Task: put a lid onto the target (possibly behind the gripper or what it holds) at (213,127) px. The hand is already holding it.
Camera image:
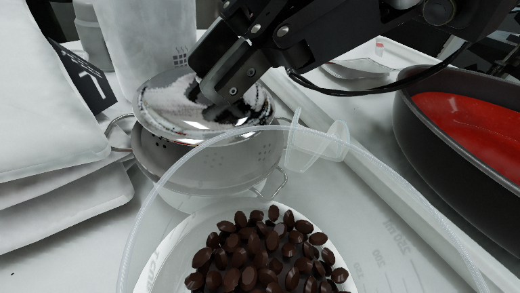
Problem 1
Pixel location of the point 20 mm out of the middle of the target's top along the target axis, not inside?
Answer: (213, 102)
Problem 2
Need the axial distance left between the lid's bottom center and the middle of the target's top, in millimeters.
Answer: 10 mm
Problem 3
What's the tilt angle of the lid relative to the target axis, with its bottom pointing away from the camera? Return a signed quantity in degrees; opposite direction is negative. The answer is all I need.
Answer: 1
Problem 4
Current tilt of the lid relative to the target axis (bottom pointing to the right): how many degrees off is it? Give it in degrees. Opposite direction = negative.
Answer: 0
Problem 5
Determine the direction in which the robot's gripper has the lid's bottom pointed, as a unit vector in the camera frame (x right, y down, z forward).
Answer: [-0.16, 0.70, 0.69]
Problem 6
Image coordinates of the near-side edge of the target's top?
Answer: (214, 189)
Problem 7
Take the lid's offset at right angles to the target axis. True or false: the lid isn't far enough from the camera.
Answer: False
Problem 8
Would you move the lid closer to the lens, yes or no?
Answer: Yes
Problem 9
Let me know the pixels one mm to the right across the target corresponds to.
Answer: 1.5
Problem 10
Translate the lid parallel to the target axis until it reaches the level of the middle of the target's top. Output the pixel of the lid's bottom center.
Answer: (209, 111)
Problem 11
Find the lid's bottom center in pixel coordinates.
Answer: (209, 99)
